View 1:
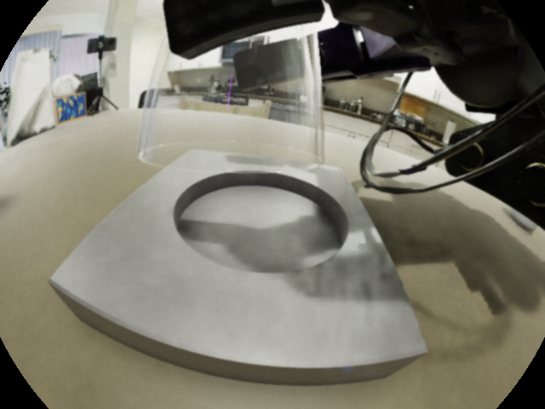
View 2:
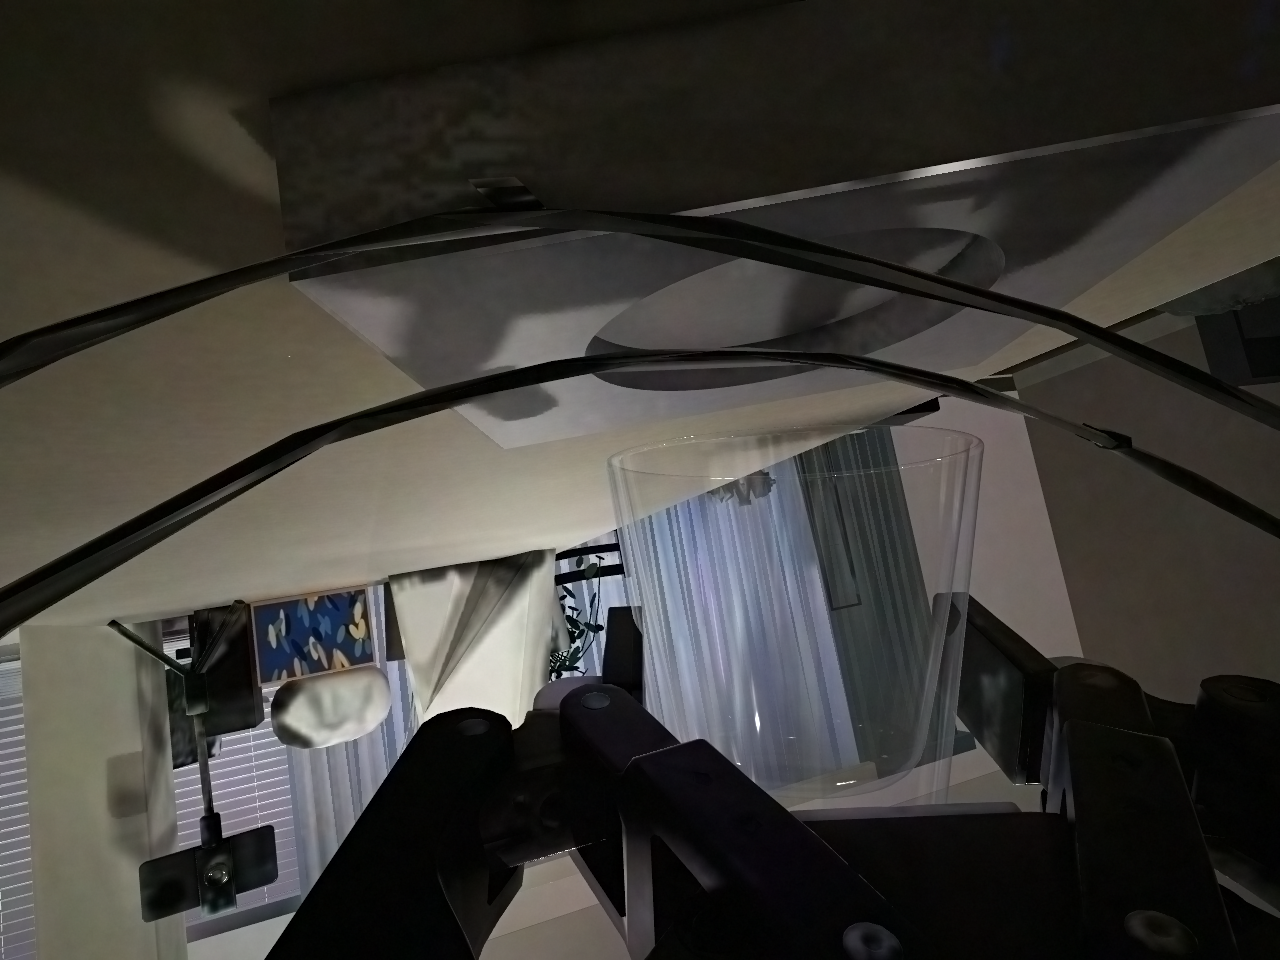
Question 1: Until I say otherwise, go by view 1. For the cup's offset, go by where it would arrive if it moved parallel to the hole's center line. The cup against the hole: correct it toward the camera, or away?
toward the camera
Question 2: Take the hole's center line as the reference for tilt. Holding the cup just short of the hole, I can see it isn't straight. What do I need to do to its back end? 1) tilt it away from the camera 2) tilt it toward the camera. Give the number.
2
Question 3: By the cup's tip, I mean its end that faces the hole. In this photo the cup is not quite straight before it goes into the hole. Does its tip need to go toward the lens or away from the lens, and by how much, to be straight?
Away from the lens, 9°
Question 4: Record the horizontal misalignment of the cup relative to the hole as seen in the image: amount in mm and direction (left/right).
15 mm left
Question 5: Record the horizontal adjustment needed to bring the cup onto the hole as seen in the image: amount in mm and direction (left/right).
15 mm right
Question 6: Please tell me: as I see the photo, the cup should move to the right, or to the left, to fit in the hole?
To the right
